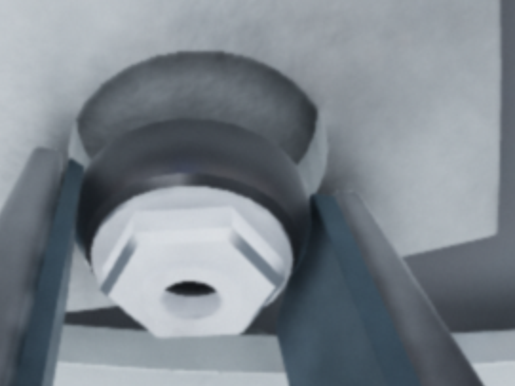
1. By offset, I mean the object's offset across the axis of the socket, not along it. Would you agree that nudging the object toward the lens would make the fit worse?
No
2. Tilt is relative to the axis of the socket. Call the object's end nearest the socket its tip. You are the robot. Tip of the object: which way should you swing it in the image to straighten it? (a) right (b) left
b
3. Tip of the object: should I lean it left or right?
Left.
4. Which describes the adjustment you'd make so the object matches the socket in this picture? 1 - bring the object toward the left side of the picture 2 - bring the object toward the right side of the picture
2
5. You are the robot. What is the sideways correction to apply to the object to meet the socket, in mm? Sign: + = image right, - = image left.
+1 mm
